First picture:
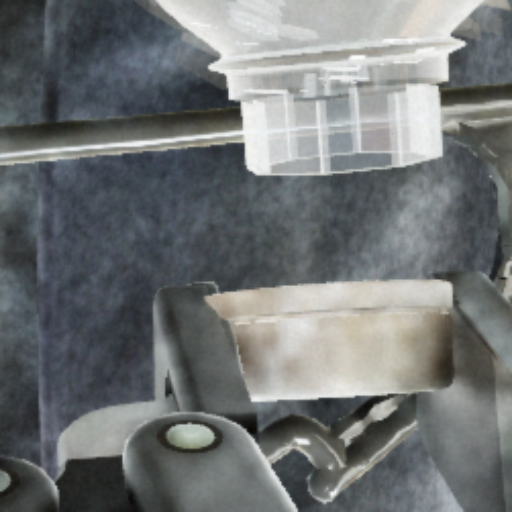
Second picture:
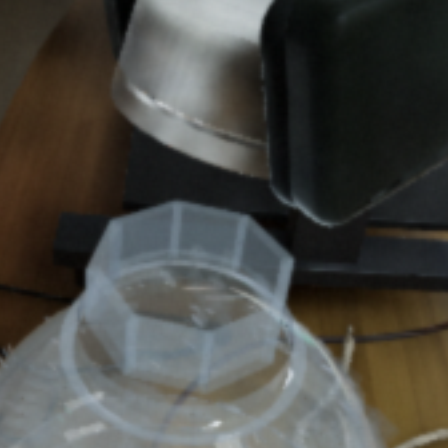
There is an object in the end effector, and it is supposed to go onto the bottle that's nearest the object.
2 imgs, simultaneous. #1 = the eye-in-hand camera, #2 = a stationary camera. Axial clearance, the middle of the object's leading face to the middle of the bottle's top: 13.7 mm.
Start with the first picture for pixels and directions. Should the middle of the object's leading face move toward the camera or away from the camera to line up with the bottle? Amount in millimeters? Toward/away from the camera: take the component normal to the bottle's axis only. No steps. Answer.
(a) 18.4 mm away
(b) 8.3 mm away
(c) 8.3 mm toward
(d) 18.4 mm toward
b
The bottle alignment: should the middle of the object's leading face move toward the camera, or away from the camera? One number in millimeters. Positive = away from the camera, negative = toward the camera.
8.3
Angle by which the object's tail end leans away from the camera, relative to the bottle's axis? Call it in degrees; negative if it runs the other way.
-14.2
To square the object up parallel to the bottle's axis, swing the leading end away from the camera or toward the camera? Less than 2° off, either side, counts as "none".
Toward
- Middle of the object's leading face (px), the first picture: [324, 291]
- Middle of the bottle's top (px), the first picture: [342, 162]
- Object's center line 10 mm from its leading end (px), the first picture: [330, 378]
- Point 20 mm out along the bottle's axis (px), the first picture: [354, 327]
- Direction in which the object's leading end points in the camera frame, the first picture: [-0.06, -1.00, 0.08]
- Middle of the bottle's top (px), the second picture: [192, 264]
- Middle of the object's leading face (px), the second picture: [238, 121]
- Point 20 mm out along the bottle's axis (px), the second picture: [210, 104]
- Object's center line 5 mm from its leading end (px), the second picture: [252, 78]
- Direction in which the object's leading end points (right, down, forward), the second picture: [-0.28, 0.89, 0.36]
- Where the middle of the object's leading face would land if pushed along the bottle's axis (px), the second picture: [225, 221]
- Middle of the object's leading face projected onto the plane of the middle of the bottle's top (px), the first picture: [315, 172]
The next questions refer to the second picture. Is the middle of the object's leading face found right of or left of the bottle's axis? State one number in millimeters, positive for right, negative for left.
3.0
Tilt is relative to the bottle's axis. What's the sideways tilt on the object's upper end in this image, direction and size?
Right, 9.1°
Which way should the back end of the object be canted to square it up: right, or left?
It should be canted left.
